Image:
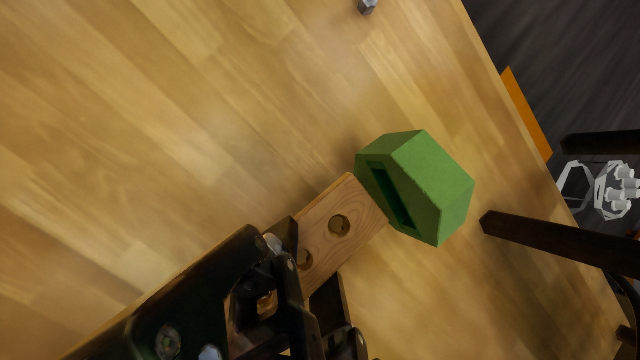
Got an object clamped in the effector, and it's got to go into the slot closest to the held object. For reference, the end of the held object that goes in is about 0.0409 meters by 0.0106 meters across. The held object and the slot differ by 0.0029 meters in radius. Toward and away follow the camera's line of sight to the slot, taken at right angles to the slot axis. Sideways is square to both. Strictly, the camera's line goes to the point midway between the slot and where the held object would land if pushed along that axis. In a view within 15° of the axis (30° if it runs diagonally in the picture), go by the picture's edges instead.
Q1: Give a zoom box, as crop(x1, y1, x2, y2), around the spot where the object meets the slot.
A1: crop(250, 90, 440, 280)
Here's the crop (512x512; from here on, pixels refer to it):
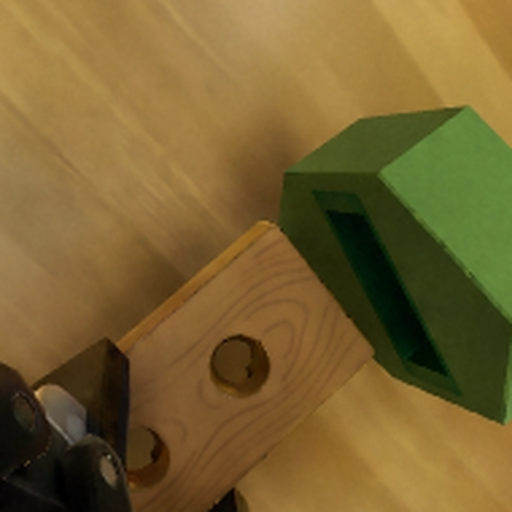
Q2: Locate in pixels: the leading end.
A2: [322, 282]
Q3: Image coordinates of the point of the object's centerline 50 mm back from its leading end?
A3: [163, 425]
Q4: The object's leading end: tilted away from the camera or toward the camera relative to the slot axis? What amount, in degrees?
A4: Toward, 6°
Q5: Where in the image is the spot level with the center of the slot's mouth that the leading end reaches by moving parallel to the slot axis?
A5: [357, 256]
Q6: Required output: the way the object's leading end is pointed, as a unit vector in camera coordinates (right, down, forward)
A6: [0.75, -0.64, 0.16]
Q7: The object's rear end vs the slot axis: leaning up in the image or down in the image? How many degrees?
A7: Down, 4°
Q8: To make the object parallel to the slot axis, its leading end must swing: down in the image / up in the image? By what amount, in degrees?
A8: Down, 4°
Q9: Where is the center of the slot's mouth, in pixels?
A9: [386, 293]
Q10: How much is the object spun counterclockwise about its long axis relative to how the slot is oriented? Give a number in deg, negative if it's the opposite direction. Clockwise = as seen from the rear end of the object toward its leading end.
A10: +6
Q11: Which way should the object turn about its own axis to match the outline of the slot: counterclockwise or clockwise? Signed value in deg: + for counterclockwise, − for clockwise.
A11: -6
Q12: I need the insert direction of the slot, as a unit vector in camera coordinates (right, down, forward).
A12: [0.79, -0.56, 0.25]
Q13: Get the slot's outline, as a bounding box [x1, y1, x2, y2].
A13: [325, 210, 448, 377]
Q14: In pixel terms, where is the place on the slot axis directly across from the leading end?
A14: [352, 320]
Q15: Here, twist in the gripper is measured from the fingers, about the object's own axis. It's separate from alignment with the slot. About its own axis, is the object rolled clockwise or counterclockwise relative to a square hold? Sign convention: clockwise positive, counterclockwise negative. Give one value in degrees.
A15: -9
